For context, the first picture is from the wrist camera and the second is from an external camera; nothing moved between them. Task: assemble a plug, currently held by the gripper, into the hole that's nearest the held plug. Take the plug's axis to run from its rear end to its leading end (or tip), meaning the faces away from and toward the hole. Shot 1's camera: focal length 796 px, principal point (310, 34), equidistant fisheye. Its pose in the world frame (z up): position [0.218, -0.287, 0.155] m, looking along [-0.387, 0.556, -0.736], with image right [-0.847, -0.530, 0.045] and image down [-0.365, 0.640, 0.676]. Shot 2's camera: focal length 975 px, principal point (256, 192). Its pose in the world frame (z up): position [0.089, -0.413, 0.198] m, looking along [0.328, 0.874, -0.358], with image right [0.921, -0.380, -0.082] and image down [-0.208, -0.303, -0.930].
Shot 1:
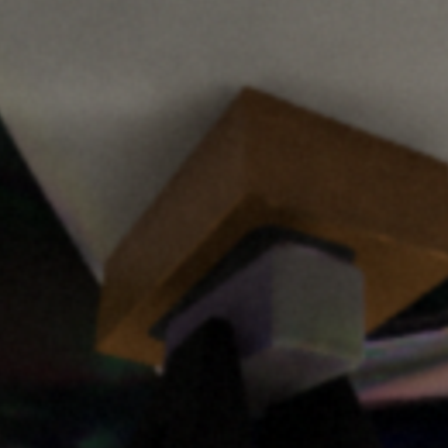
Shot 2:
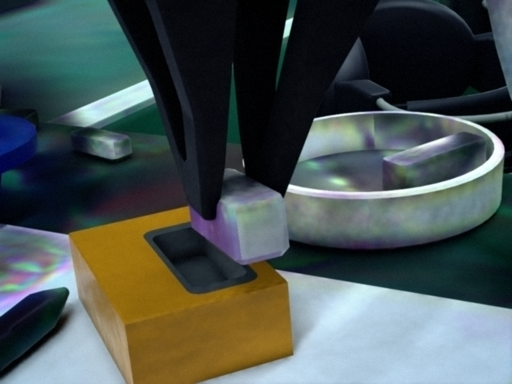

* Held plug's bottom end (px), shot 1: (257, 291)
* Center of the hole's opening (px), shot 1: (242, 299)
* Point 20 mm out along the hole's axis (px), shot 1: (242, 404)
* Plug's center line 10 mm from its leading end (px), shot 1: (253, 352)
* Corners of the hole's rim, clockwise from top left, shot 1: (157, 330), (256, 235), (342, 260), (232, 348)
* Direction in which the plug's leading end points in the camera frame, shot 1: [0.02, -0.74, 0.67]
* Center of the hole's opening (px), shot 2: (197, 254)
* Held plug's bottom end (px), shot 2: (238, 243)
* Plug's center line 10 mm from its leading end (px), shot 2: (234, 206)
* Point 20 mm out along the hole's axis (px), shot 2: (189, 187)
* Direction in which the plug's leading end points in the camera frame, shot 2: [0.12, 0.96, 0.26]
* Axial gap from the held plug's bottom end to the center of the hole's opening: 8 mm
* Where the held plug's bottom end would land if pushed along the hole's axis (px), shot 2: (241, 271)
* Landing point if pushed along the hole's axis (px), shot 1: (256, 245)
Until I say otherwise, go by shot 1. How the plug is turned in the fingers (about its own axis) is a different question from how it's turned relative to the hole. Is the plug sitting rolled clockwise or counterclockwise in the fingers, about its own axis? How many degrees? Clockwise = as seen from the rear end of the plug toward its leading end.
Clockwise, 1°
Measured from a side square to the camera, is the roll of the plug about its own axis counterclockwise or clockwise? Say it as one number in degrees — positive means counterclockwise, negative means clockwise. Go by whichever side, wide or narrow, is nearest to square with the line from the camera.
-28
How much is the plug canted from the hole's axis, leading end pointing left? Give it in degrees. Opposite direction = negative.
-3
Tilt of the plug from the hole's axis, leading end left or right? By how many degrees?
Right, 3°
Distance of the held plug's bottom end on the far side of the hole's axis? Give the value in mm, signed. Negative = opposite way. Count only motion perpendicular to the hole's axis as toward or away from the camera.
-18
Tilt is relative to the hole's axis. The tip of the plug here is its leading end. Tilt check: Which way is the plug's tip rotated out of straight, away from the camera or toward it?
The tip is rotated 5° toward the camera.
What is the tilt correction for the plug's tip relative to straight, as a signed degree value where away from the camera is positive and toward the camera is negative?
+5°
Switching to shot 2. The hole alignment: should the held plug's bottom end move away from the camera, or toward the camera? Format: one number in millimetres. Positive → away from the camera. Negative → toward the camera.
+14
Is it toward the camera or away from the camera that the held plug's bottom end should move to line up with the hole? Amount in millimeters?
Away, 14 mm
